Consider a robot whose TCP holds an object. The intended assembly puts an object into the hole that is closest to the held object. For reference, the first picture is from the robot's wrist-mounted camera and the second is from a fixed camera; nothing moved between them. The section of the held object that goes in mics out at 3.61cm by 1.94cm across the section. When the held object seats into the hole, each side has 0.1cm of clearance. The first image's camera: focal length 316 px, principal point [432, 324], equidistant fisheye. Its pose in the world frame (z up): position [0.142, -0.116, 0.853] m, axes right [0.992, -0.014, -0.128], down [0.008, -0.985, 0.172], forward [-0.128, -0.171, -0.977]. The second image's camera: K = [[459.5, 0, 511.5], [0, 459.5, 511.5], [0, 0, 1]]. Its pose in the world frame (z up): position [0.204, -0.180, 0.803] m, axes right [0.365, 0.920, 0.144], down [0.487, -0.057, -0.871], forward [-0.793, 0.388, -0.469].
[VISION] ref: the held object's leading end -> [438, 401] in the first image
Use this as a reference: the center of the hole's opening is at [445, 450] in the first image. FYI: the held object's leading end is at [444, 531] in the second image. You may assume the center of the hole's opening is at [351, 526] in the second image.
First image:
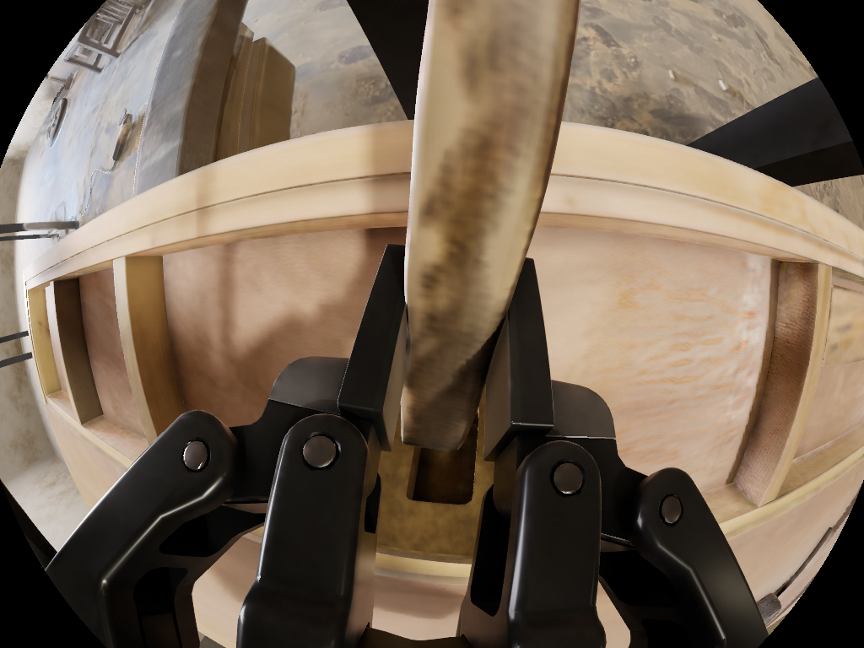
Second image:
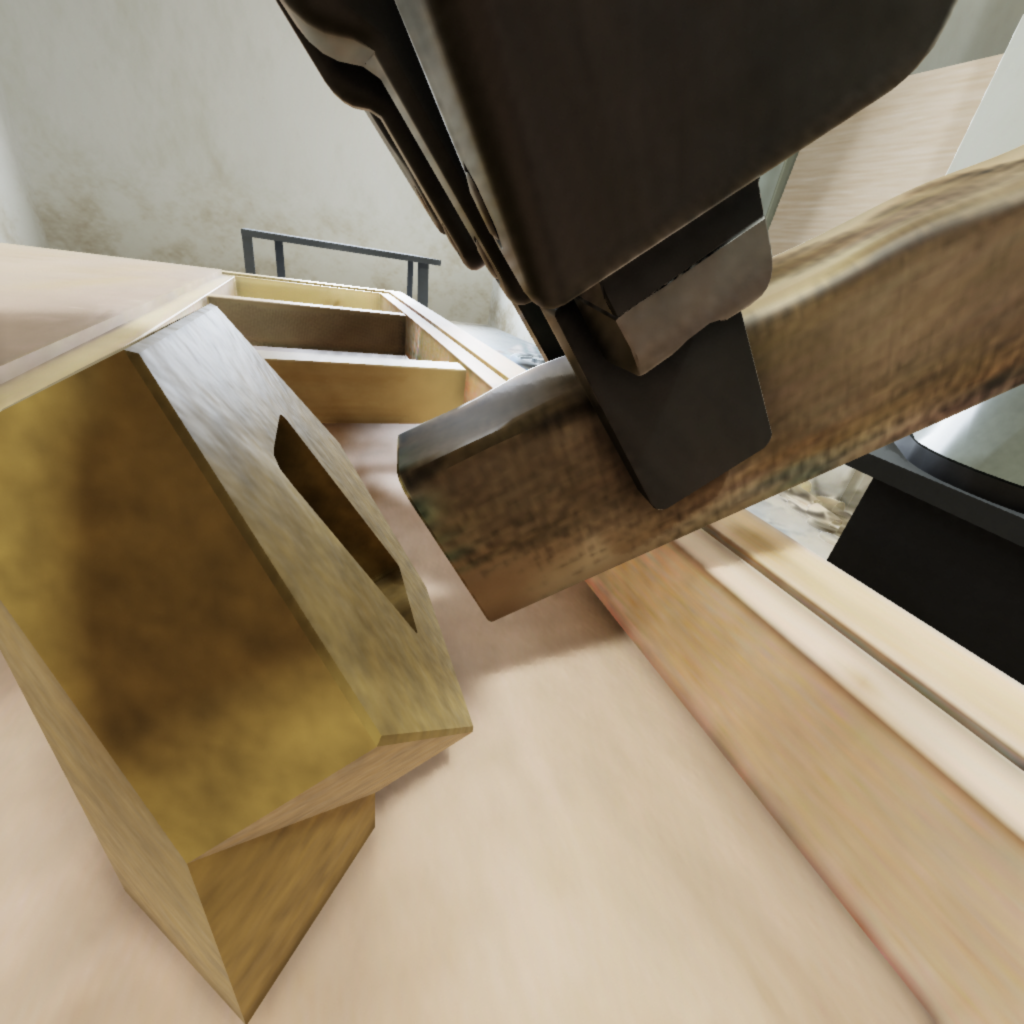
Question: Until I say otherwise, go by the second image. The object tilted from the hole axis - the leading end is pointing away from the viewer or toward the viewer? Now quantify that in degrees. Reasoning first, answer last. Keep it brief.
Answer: If it were straight, the object would be seen about 87° from end-on
It's seen about 79° from end-on
Its rear end leans 87 - 79 = 8° toward the viewer, so its leading end points away from the viewer
Answer: Away, 8 deg

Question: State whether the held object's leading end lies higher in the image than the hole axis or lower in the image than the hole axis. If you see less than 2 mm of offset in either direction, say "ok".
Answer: Lower

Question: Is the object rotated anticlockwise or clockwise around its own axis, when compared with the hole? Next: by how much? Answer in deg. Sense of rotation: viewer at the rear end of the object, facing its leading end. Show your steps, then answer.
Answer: Across its leading end, its midline runs from [395, 454] to [482, 591]
Matched to the hole, that would run from [395, 455] to [482, 590]
So it's rolled about 0°
Answer: 0 deg

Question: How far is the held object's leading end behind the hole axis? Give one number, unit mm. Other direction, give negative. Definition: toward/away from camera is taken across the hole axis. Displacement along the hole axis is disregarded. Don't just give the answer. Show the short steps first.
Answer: The second image: leading end at [444, 531], hole at [351, 526]
The first image: leading end at [438, 401], hole at [445, 450]
Let g be the gap along the axis, d the offset away from the second image's camera, and s the offset downward in the second image
s ≈ 8.9 mm
In the second image it looks 13.9 mm out along the axis: 0.98 g + 0.21 d - 0.01 s = 13.9
In the first image it looks -0.4 mm across the axis (right is positive): -0.74 d + 0.67 s = -0.4
Solving: g = 12.4 mm, d = 8.6 mm
Answer: 8.6

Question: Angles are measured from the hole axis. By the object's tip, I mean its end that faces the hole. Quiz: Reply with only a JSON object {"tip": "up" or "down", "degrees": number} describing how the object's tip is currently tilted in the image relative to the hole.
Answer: {"tip": "up", "degrees": 5}

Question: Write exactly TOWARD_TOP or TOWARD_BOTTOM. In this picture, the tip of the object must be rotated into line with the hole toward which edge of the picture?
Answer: TOWARD_BOTTOM

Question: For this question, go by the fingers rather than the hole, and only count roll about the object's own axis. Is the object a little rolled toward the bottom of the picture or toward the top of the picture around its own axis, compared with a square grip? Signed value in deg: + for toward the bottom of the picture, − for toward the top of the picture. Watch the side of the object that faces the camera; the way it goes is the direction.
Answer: -3
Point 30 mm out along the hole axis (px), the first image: [439, 400]
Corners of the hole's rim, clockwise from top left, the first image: [422, 403], [479, 406], [472, 505], [404, 499]
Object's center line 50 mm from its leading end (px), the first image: [462, 271]
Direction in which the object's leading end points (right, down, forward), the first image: [-0.09, 0.74, 0.67]
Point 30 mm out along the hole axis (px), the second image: [505, 439]
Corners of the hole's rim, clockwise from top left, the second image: [280, 411], [399, 566], [418, 635], [271, 460]
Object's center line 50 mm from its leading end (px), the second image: [687, 418]
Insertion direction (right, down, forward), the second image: [-0.86, 0.50, -0.09]
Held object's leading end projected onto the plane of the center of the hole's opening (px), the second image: [386, 564]
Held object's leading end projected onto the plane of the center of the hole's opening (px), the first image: [440, 420]

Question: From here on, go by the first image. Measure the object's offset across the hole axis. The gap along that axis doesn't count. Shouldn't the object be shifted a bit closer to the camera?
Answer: Yes

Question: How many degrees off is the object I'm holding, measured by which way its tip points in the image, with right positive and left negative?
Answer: -9°

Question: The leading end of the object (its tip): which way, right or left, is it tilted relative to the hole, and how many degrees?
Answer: Left, 9°
